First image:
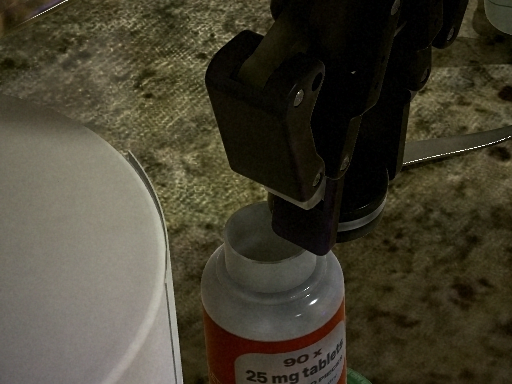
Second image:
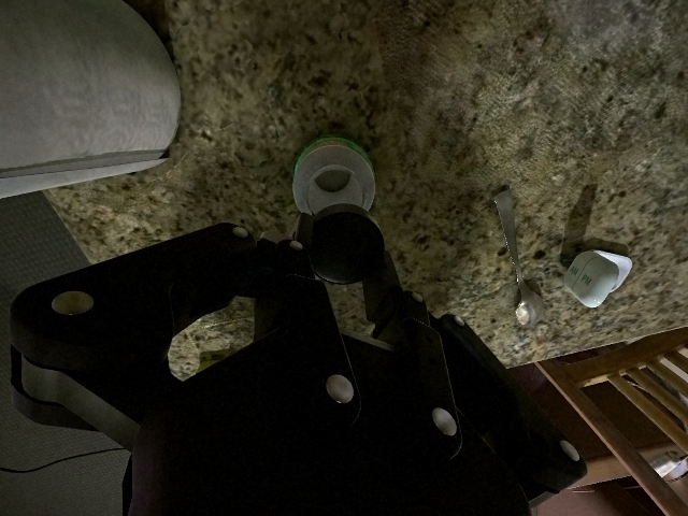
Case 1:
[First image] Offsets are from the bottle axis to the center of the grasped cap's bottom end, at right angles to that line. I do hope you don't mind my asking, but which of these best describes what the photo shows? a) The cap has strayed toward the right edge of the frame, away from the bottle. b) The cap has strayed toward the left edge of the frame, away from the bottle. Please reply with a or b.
a

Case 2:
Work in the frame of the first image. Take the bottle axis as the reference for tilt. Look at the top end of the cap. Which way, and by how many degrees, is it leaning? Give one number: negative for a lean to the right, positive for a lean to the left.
-6°

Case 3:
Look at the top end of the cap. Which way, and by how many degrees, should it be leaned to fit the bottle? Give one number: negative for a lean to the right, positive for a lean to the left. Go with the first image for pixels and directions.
+6°

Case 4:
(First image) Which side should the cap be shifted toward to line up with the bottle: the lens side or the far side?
the lens side

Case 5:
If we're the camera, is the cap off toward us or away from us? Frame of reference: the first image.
away from us

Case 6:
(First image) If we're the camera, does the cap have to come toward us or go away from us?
toward us
